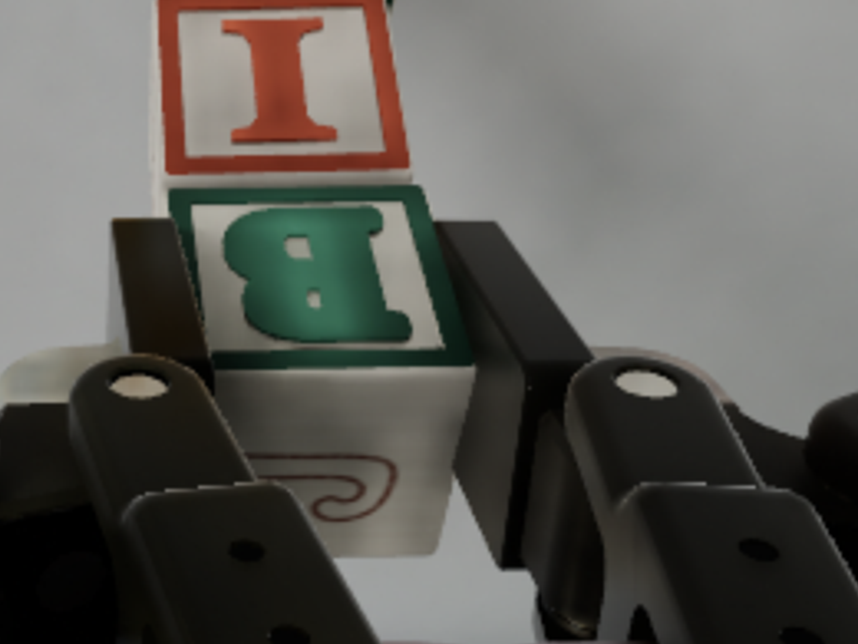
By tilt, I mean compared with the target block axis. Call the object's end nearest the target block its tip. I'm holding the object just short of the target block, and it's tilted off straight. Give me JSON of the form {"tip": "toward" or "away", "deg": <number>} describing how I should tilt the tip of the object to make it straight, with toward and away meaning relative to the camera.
{"tip": "toward", "deg": 15}
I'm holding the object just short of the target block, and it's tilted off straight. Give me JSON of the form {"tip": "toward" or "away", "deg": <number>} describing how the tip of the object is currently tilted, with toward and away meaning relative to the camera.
{"tip": "away", "deg": 15}
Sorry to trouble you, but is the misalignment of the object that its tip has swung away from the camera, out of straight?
Yes
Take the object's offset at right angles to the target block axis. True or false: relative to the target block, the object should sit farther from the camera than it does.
True
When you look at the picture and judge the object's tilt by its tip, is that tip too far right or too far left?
The tip is too far left.
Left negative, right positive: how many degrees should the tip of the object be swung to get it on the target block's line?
3°
